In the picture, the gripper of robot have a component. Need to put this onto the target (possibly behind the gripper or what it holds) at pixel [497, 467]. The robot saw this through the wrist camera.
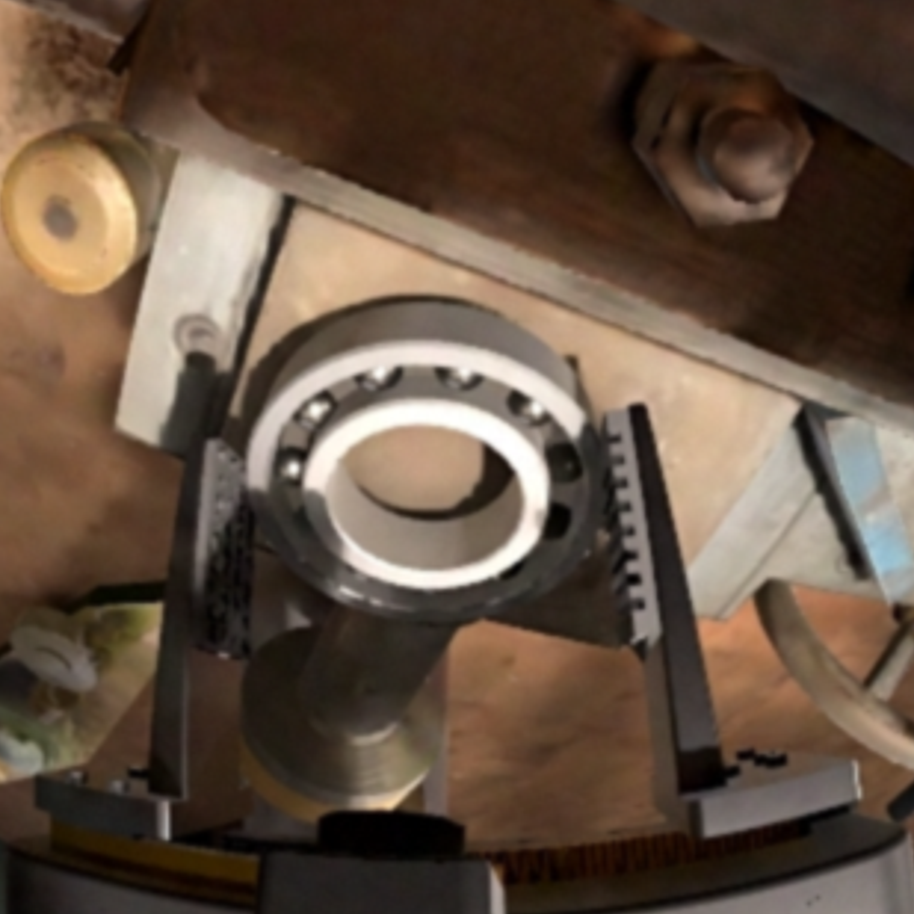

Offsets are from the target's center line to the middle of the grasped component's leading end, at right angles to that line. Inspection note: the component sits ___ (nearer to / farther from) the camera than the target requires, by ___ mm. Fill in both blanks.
Nearer to, 7.0 mm
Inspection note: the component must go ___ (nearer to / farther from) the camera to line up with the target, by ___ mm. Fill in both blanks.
Farther from, 7.0 mm
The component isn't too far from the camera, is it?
No, it isn't.
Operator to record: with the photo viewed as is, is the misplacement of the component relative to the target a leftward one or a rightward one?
Leftward
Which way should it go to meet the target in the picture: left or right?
Right
